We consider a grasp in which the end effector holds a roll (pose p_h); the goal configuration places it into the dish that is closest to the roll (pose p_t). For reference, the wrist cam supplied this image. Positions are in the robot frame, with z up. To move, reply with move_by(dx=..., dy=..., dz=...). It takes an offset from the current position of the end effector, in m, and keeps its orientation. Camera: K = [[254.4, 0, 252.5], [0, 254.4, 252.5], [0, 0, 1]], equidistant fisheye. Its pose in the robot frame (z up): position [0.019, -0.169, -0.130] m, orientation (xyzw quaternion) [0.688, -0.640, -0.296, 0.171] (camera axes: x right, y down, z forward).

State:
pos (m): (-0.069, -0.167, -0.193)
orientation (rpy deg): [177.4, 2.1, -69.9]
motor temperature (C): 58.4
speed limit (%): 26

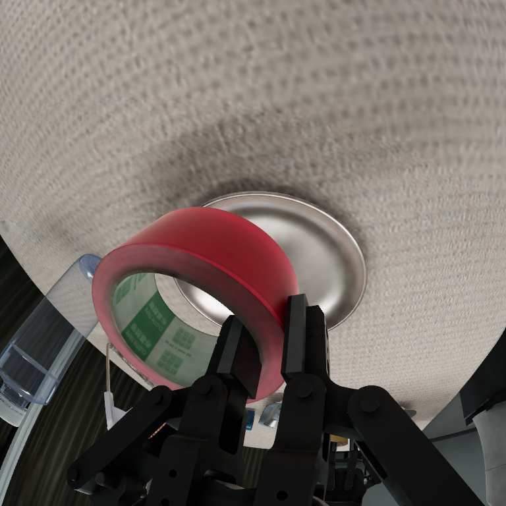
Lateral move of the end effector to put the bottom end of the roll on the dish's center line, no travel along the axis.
move_by(dx=-0.018, dy=-0.028, dz=0.000)
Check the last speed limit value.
26%
